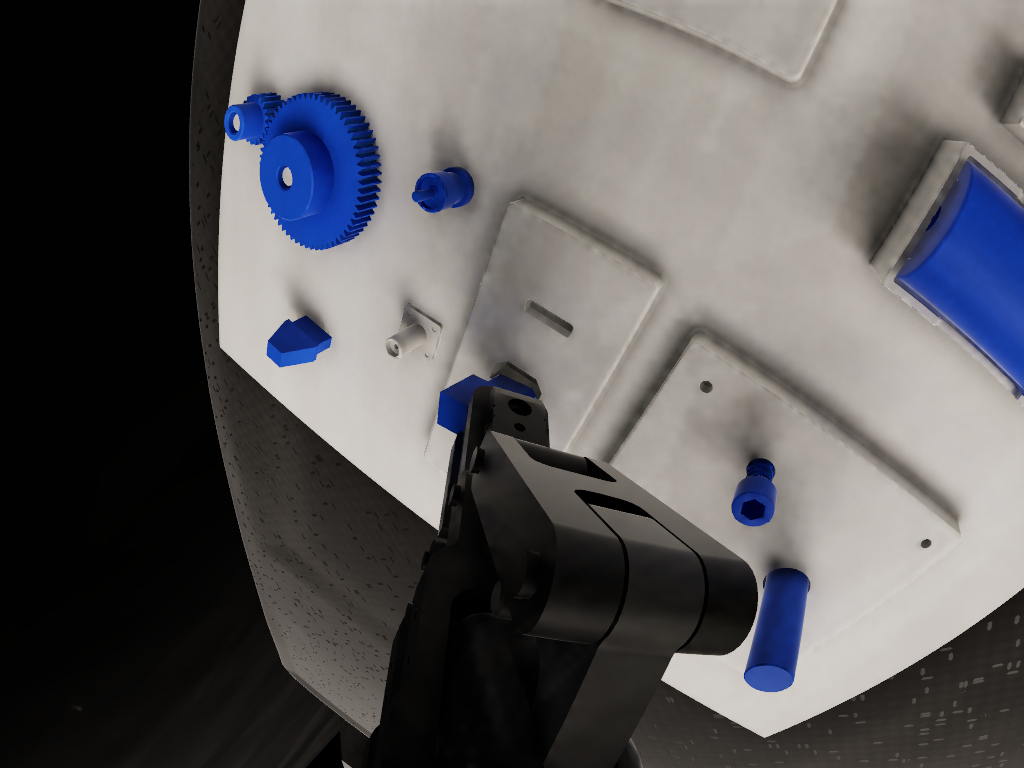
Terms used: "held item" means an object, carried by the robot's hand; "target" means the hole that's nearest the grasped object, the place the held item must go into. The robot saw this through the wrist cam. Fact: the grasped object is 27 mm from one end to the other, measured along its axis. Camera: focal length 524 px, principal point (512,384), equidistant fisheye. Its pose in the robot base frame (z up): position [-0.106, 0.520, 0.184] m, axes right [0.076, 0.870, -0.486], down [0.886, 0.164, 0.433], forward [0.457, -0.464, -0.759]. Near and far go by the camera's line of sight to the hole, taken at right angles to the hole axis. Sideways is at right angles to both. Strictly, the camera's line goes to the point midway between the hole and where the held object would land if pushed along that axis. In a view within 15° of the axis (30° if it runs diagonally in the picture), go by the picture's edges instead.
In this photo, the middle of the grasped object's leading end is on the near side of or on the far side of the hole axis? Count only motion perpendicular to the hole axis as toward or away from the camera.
Far side

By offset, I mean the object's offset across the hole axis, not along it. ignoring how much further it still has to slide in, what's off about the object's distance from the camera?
it's too far

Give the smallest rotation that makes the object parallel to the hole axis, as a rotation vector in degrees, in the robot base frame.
[-4, 5, 0]

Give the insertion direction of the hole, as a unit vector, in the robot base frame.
[0.00, 0.00, -1.00]

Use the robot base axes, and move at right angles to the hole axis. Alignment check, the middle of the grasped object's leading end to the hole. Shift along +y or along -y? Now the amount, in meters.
0.0002 m +y

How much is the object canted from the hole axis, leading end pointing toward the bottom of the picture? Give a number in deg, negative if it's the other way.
6.5

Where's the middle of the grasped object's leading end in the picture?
(514,391)

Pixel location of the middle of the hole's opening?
(516,381)

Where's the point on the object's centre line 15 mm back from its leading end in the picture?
(488,407)

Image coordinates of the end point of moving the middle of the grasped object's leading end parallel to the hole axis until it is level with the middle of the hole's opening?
(516,389)

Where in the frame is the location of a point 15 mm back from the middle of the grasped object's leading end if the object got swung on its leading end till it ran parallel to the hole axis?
(491,412)
